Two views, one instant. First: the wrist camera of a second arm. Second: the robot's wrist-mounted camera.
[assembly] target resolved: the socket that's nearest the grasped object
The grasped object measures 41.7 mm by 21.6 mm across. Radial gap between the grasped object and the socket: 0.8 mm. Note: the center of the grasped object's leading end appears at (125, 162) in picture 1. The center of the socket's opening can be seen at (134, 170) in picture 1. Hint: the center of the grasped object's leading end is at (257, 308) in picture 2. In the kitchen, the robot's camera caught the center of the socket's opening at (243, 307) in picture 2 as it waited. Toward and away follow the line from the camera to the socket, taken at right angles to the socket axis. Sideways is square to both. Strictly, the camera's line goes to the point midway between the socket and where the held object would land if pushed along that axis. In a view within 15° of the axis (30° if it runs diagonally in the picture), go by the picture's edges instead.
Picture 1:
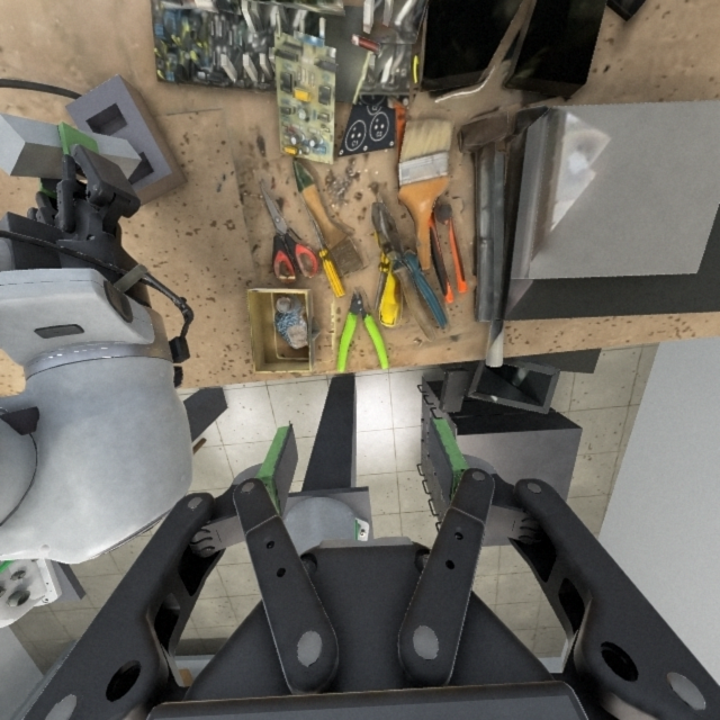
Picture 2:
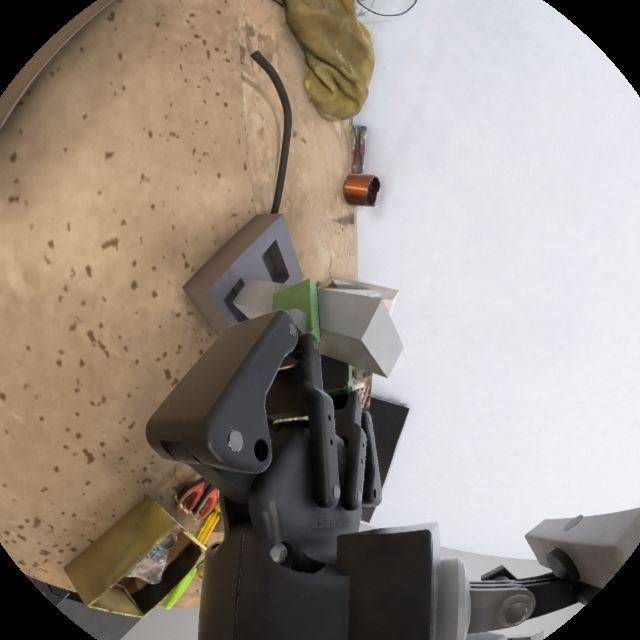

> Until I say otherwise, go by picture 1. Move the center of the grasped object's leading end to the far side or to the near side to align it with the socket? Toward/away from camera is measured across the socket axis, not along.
Near side

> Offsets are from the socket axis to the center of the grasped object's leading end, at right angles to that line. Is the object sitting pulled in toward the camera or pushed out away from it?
Pushed out away from the camera, 2 mm.

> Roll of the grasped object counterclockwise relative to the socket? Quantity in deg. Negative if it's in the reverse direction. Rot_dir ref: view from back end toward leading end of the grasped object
8

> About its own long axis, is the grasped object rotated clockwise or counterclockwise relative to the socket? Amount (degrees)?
8° counterclockwise

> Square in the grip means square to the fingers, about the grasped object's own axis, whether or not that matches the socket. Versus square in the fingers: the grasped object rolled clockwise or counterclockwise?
Counterclockwise

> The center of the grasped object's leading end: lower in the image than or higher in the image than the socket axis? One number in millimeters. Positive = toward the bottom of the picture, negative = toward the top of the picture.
-3

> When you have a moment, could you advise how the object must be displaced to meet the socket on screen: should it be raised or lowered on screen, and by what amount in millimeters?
Lowered, 3 mm

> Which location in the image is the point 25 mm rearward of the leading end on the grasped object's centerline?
(104, 159)

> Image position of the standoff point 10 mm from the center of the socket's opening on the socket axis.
(127, 166)

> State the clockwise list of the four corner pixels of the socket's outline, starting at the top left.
(113, 167), (143, 151), (155, 172), (126, 188)

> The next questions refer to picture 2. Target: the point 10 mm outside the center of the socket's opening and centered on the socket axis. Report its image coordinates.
(252, 310)

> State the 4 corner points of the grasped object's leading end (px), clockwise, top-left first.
(249, 279), (280, 313), (265, 334), (231, 301)

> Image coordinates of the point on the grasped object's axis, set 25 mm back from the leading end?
(276, 313)

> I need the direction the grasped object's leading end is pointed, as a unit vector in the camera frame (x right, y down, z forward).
[-0.72, -0.19, 0.67]

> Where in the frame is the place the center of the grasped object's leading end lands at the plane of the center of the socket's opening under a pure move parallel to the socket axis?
(246, 305)

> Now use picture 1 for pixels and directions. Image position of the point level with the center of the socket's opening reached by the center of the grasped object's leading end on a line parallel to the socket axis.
(133, 166)

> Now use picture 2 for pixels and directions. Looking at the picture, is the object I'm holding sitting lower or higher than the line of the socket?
higher
